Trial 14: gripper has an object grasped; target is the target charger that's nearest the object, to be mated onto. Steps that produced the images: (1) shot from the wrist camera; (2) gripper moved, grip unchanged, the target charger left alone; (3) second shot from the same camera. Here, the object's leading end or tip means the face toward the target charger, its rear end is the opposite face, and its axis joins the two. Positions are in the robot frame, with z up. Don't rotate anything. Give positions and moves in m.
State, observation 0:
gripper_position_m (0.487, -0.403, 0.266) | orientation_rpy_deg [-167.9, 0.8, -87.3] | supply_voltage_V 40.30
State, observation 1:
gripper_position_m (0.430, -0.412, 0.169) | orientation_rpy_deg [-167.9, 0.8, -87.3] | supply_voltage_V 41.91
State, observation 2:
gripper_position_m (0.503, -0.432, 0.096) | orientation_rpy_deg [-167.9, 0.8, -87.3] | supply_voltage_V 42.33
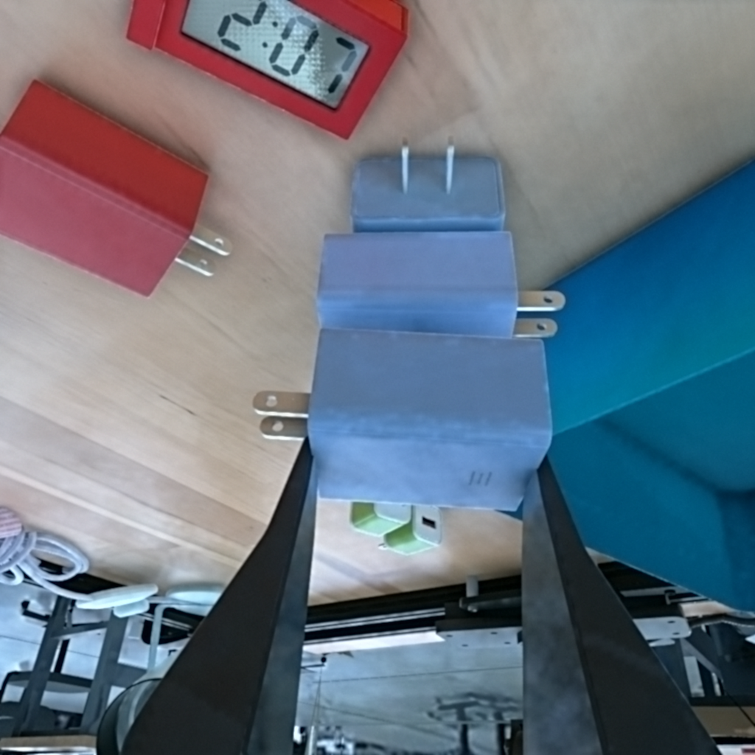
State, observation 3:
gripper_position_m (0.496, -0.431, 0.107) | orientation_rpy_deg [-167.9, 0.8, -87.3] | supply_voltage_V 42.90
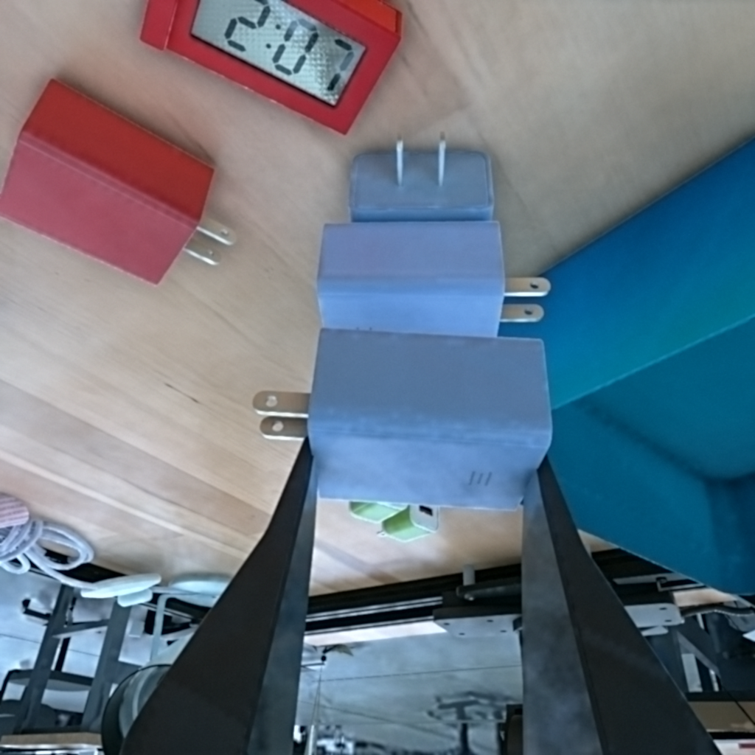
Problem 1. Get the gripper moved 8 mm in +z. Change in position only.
(0.000, 0.000, 0.008)
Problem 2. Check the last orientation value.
[-167.9, 0.8, -87.3]
